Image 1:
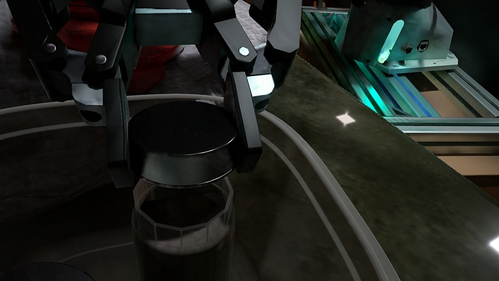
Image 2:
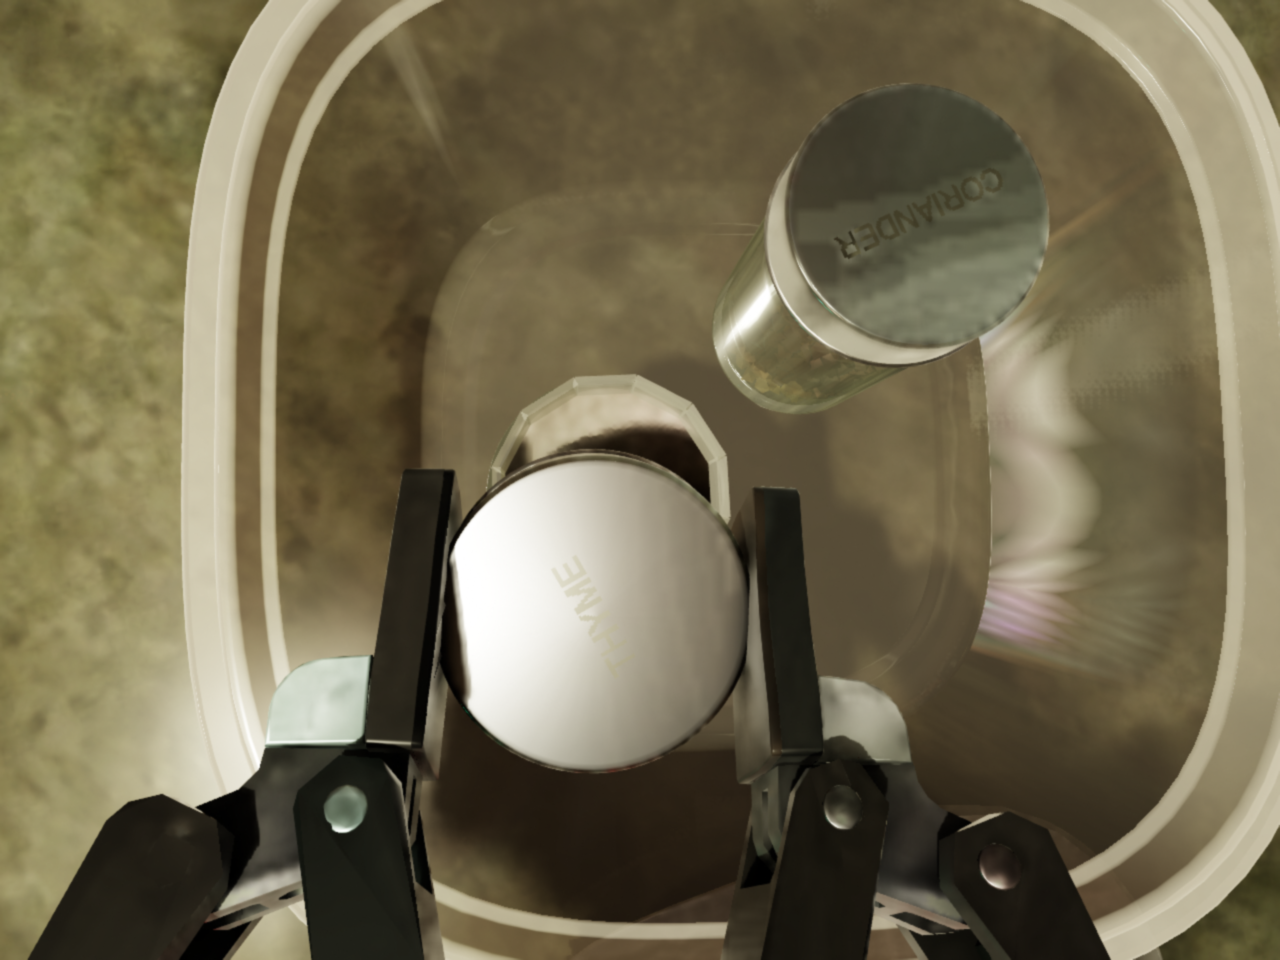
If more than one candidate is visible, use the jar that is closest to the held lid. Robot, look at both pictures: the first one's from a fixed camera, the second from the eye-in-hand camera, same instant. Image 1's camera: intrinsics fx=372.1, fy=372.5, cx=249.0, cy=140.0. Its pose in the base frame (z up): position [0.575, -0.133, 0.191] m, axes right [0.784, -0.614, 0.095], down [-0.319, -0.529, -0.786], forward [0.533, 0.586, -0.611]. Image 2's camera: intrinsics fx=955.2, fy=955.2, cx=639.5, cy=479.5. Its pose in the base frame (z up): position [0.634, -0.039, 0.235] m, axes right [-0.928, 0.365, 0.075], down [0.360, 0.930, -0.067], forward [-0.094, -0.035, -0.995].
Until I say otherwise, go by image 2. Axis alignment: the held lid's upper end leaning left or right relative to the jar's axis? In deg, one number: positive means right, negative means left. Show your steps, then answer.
Bottom at (592, 598)
10 mm back along its center line: (594, 610)
If it were straight, that would be at (594, 602)
The difference has a component of 0.3 px right
At about 7.2 px/mm, that's 0.3 / 7.2 = 0.0 mm
Its upper end leans asin(0.0 / 10) = 0° that way
So: 0
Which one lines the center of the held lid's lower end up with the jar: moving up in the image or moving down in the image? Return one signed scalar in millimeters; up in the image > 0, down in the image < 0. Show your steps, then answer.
Bottom at (592, 598), jar at (611, 492)
Gap along the axis ≈ 4.4 mm
Pushed straight on, it lands at (591, 596)
Its miss has a component of 104.0 px down in the image
Scale that way ≈ 6.48 px/mm
Offset = 104.0 / 6.48 = 16.0 mm
So: +16.0
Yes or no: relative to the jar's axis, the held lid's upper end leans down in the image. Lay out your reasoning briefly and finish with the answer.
Bottom at (592, 598)
10 mm back along its center line: (594, 610)
If it were straight, that would be at (594, 602)
The difference has a component of 8.3 px down in the image
At about 7.24 px/mm, that's 8.3 / 7.24 = 1.1 mm
Its upper end leans asin(1.1 / 10) = 6° that way, so its bottom points up in the image
So: Yes
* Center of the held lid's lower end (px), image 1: (185, 154)
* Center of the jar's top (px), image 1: (184, 190)
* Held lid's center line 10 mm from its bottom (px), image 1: (184, 133)
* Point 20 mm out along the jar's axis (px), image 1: (183, 150)
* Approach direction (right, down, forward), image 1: [-0.09, 0.79, 0.61]
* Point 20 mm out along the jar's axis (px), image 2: (618, 485)
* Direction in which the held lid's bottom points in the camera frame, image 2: [-0.08, -0.05, 1.00]
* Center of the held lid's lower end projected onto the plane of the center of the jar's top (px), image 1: (185, 162)
